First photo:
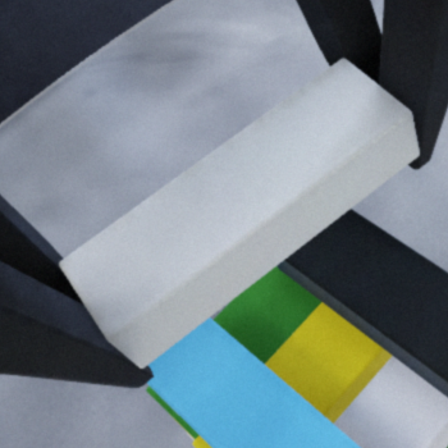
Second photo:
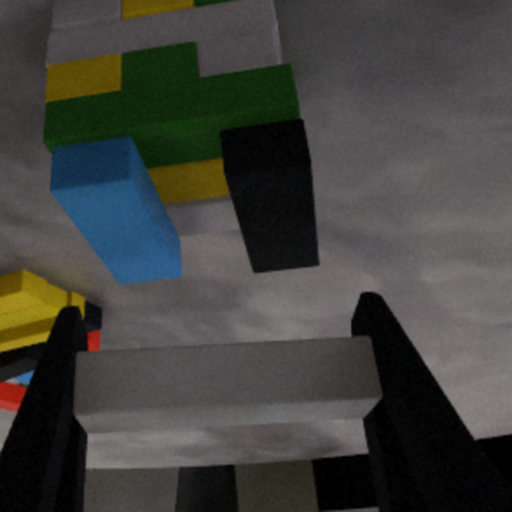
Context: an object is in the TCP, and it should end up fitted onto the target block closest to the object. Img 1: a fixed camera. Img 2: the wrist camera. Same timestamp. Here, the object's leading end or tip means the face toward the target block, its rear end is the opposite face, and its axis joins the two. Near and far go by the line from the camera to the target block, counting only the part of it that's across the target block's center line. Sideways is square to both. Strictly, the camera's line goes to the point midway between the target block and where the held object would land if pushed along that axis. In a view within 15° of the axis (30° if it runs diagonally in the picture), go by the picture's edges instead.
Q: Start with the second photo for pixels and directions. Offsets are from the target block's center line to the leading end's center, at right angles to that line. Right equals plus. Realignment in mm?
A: -3 mm

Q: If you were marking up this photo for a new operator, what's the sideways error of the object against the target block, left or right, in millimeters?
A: Right, 3 mm

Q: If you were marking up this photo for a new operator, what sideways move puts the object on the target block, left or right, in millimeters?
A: Left, 3 mm

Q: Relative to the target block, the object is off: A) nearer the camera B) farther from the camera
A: A
